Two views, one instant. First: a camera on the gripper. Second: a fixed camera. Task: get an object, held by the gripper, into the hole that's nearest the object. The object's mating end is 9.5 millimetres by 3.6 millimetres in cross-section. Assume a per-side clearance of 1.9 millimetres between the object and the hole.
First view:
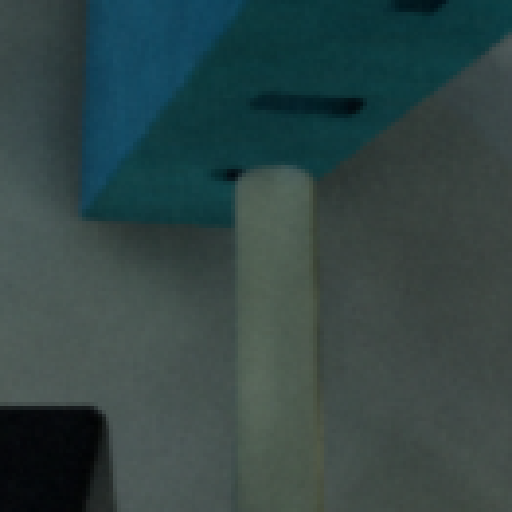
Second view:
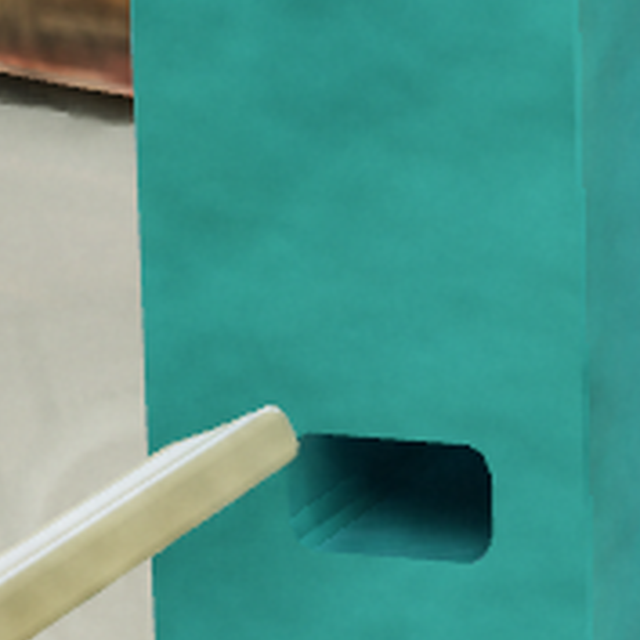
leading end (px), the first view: (275, 169)
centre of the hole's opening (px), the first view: (307, 104)
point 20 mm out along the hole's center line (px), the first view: (310, 273)
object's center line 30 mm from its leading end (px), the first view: (279, 447)
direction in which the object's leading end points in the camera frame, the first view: [0.01, -0.93, 0.37]
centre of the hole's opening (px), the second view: (389, 497)
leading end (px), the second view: (239, 446)
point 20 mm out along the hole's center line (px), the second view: (263, 588)
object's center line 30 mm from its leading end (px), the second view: (35, 582)
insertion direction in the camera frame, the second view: [0.33, -0.24, 0.91]
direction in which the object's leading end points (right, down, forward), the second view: [0.33, -0.24, 0.91]
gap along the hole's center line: 9.5 mm
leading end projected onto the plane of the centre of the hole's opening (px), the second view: (299, 405)
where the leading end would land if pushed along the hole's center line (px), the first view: (274, 87)
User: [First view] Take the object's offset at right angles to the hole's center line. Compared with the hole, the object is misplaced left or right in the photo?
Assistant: Left
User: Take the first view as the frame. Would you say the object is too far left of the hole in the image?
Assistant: Yes
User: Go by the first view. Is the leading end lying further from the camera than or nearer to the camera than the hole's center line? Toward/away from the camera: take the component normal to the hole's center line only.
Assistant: nearer
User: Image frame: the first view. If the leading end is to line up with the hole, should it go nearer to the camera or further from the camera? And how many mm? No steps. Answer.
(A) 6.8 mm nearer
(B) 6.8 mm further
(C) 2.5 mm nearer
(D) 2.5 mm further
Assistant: B
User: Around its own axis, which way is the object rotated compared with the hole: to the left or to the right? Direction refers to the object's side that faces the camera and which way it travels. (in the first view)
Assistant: left
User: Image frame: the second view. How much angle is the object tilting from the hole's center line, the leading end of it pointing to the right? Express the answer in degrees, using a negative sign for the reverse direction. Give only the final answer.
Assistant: 0
